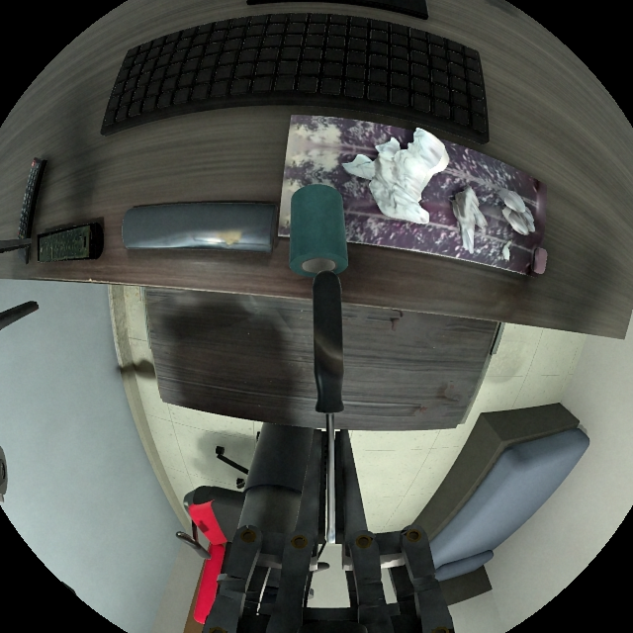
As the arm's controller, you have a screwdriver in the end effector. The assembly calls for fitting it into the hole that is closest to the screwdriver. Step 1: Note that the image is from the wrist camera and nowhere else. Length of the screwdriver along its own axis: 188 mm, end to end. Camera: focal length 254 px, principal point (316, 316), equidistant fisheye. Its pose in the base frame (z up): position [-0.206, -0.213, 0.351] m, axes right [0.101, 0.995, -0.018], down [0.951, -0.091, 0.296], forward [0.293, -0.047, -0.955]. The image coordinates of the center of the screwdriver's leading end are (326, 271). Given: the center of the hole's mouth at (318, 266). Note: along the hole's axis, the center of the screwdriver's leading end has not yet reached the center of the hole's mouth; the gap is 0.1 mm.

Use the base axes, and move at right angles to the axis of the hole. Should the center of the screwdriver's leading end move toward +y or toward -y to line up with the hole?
-y

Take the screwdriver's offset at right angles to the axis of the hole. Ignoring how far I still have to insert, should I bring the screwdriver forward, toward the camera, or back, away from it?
I should bring it forward.

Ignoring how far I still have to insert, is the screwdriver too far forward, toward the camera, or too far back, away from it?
It's too far back.

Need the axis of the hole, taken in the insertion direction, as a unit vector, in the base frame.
[-0.86, 0.05, -0.51]

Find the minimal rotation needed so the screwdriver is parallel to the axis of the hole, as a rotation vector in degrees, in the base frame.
[0, -2, 0]

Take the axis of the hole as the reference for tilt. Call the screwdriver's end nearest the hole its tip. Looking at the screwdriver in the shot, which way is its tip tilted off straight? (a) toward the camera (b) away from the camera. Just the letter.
a

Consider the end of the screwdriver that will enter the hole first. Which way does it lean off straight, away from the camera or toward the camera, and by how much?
Toward the camera, 2°

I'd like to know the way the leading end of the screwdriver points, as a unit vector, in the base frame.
[-0.87, 0.06, -0.48]

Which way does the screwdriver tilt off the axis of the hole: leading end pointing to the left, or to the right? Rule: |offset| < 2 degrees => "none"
none

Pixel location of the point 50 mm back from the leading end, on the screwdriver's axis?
(328, 349)

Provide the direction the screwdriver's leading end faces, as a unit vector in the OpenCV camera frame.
[-0.02, -0.98, 0.20]

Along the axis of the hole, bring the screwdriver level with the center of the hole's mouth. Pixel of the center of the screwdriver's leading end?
(326, 271)
